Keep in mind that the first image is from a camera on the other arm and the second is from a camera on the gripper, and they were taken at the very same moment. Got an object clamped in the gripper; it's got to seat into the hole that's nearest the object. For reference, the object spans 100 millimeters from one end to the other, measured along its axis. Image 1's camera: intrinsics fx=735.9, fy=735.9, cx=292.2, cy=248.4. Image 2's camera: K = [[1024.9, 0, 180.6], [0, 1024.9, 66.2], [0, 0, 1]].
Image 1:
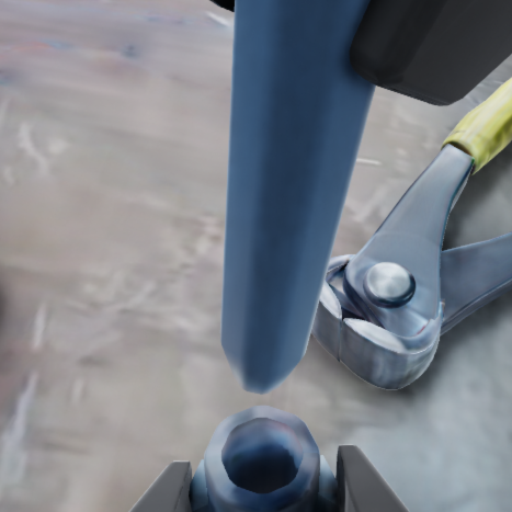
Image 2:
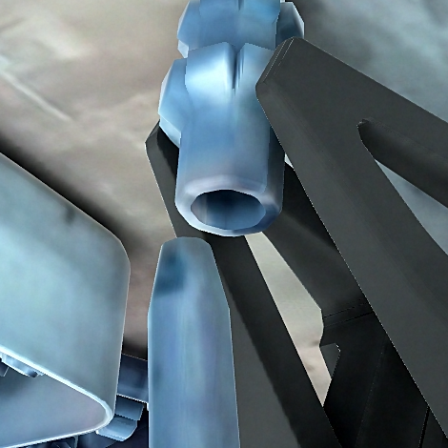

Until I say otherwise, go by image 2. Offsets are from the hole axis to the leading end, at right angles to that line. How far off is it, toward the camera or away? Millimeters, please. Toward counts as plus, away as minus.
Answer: +4.4 mm
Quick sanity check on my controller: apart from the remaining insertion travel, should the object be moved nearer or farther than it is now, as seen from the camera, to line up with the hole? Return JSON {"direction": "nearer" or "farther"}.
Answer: {"direction": "farther"}
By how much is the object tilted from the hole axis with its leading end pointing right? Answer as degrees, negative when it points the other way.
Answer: -7
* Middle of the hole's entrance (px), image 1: (262, 454)
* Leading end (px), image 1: (259, 369)
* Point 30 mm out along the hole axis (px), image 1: (260, 319)
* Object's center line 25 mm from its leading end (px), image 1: (276, 255)
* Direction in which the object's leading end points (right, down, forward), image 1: [-0.10, 0.58, 0.81]
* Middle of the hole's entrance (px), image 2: (228, 209)
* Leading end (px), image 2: (185, 249)
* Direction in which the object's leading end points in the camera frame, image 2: [-0.04, -0.77, 0.64]
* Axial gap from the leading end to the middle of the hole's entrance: 9.4 mm
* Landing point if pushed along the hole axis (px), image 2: (190, 189)
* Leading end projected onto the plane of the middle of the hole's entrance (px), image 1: (260, 406)
